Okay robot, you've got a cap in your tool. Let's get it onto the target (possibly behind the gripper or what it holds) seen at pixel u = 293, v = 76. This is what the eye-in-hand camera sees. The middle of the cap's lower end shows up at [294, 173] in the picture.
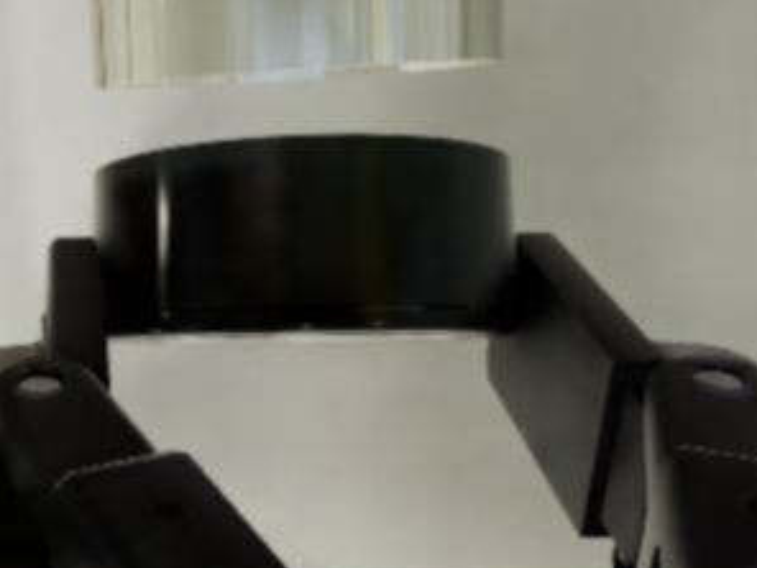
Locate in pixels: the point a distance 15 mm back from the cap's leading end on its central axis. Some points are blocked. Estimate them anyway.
[297, 285]
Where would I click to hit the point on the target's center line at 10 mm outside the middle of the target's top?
[296, 154]
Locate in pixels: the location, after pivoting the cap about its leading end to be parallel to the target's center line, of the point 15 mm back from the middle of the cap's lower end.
[298, 284]
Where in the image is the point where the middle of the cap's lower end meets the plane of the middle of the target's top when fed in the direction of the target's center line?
[291, 77]
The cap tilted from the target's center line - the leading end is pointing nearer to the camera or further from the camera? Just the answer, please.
Further
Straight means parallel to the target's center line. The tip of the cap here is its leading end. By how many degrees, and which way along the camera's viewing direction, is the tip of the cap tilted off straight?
12° away from the camera
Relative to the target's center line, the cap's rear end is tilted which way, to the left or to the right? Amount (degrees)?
1° left
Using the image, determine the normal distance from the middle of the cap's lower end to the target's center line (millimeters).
5.1
